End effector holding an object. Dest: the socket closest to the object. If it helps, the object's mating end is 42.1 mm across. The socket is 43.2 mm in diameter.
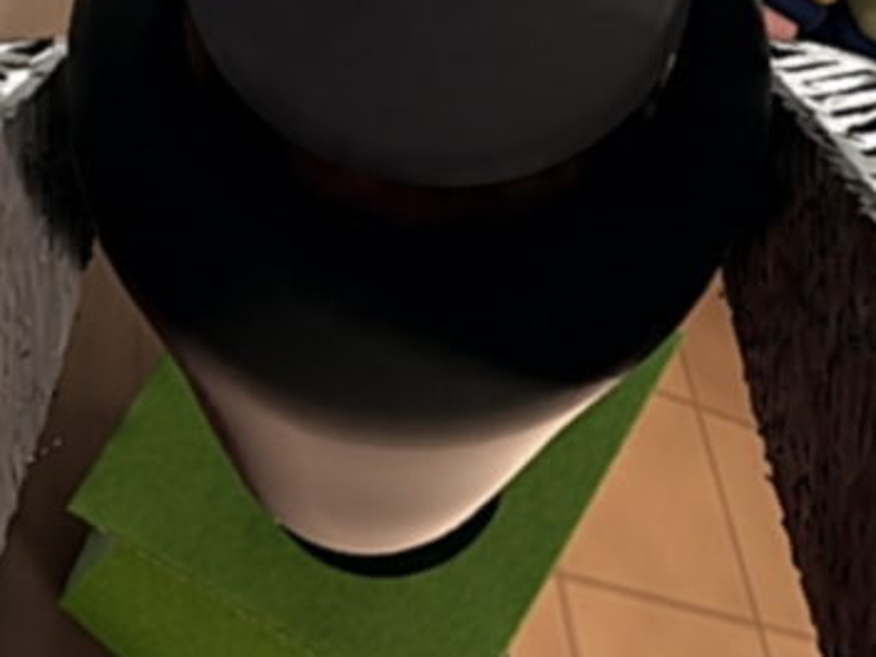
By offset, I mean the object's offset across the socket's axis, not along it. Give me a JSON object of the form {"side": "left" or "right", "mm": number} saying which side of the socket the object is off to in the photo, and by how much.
{"side": "left", "mm": 3}
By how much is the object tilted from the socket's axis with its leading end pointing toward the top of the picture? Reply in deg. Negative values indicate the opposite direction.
-1
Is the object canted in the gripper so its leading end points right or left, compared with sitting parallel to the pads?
left
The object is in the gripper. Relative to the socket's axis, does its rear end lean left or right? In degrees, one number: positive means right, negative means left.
3
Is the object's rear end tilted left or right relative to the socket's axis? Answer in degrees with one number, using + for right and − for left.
3
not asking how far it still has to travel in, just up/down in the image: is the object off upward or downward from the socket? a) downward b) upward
a
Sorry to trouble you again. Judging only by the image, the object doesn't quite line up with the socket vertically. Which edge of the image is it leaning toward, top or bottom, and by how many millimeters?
Bottom, 2 mm
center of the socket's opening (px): (383, 451)
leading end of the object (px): (365, 435)
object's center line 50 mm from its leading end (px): (378, 346)
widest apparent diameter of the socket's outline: 254 px
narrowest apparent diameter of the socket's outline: 248 px
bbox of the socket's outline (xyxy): [257, 329, 511, 578]
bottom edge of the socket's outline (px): (384, 578)
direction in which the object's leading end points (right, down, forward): [-0.04, 0.19, 0.98]
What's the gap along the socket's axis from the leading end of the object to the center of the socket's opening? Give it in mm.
Can't tell exactly from nearly end-on: roughly 2 to 26 mm. A look from the side would help.
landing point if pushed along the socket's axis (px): (368, 462)
